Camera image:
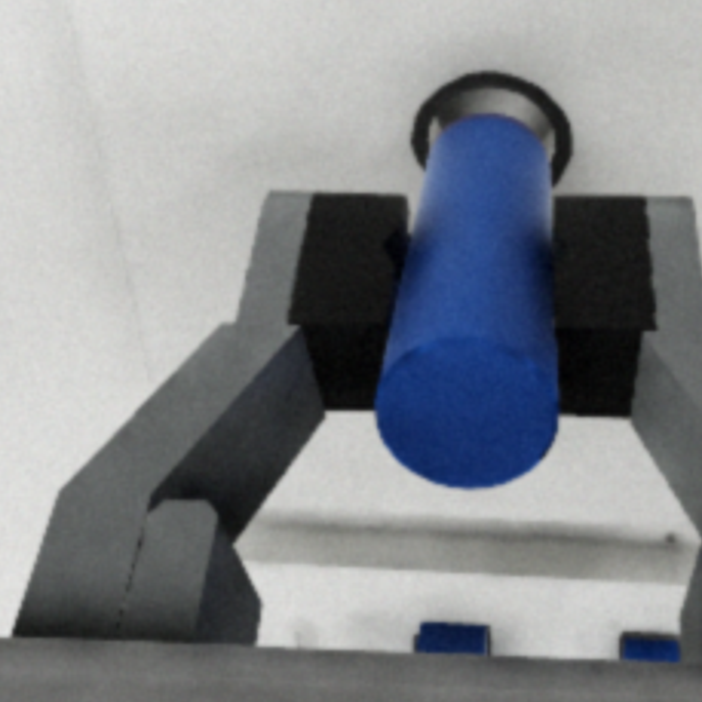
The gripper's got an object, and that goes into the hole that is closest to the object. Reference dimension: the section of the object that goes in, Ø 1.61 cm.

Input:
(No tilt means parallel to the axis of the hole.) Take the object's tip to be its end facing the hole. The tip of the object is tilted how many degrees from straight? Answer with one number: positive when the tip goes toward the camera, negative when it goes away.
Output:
-9.1°

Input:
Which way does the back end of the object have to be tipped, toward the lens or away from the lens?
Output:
Away from the lens

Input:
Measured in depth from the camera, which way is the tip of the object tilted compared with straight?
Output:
Away from the camera
